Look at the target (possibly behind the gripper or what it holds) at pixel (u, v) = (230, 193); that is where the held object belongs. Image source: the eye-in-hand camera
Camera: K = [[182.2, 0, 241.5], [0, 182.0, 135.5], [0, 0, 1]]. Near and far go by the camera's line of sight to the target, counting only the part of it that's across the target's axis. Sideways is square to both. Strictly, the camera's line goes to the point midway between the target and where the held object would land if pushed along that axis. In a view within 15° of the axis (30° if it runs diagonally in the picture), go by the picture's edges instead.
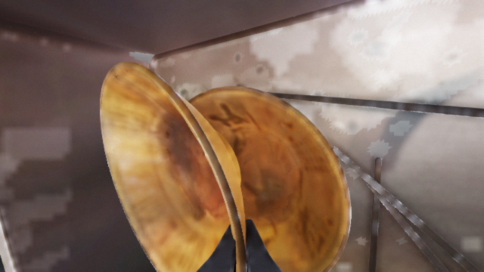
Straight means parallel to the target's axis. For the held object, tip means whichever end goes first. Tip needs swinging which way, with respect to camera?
Away from the camera.
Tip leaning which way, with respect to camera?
Toward the camera.
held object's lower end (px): (209, 165)
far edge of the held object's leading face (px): (193, 179)
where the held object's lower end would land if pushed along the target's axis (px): (216, 162)
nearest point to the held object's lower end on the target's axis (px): (223, 199)
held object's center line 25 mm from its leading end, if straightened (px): (190, 174)
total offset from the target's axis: 33.8 mm
